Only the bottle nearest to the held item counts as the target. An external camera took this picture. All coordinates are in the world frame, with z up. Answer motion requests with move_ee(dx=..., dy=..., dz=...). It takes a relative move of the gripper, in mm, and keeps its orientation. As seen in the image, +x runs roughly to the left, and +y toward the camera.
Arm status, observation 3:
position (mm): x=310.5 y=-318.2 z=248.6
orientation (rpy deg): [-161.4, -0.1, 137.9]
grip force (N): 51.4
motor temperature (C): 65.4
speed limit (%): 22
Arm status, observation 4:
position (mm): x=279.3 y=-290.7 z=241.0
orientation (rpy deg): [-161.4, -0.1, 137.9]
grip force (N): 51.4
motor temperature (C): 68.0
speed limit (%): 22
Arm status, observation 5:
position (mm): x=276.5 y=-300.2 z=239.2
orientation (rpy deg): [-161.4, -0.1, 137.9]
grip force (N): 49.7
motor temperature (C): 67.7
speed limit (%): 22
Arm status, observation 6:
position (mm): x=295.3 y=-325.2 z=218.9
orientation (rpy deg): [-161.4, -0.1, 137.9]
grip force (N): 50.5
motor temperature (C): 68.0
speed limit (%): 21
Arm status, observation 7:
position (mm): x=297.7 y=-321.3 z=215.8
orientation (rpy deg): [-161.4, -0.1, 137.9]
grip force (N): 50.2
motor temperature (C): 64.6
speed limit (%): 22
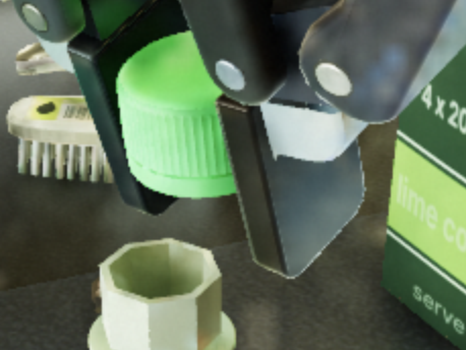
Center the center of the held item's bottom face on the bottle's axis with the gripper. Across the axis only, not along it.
move_ee(dx=8.5, dy=-1.7, dz=0.0)
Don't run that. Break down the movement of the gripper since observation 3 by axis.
x=-12.8 y=-3.1 z=-32.8
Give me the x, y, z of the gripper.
x=297.7 y=-321.3 z=215.8
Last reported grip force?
50.2 N
